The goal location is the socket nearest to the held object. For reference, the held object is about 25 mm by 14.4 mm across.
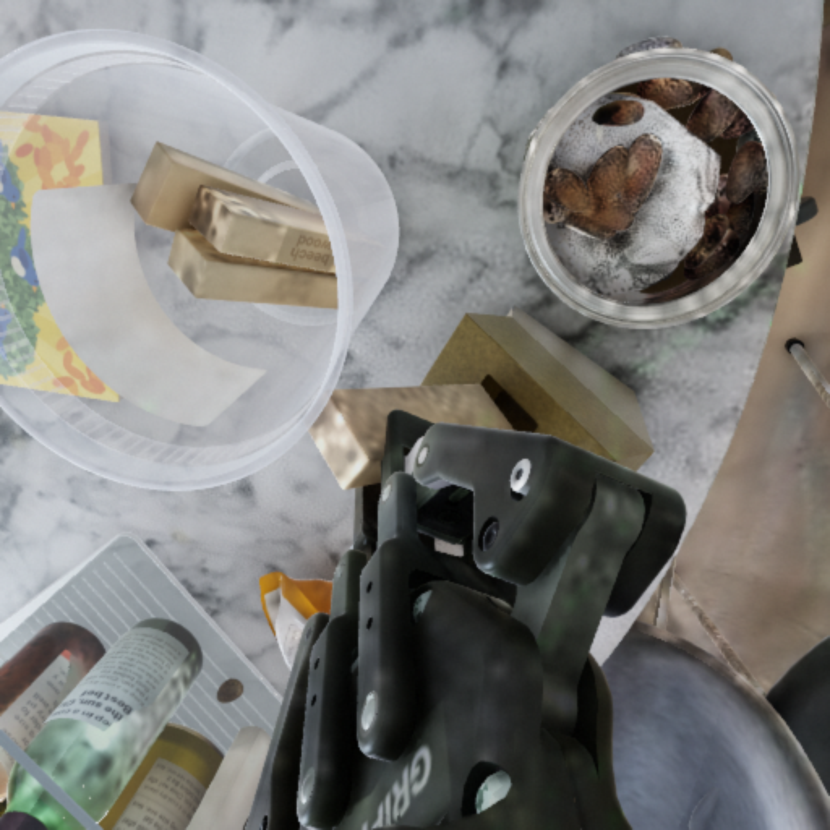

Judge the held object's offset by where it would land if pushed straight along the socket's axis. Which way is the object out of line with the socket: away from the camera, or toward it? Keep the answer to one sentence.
It is out of line away from the camera.
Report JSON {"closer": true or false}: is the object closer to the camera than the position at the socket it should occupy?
{"closer": false}
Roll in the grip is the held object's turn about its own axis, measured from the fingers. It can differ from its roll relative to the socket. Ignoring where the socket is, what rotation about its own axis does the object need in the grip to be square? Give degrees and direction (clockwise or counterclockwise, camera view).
9° counterclockwise
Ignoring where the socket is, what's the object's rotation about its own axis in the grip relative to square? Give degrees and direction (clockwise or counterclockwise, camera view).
9° clockwise
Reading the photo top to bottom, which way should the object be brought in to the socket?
Toward the top
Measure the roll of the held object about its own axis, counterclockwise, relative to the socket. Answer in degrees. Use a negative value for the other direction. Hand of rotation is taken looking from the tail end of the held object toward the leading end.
-8
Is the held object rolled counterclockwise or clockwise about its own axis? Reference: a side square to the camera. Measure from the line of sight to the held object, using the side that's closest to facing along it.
counterclockwise
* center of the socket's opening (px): (499, 416)
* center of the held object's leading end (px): (487, 422)
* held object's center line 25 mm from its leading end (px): (444, 427)
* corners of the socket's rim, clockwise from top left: (488, 372), (539, 424), (511, 460), (463, 408)
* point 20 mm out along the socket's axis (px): (466, 419)
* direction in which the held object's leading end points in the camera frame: [0.65, -0.06, 0.76]
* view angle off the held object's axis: 35 degrees
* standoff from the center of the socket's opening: 4.7 mm
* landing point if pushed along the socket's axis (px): (495, 421)
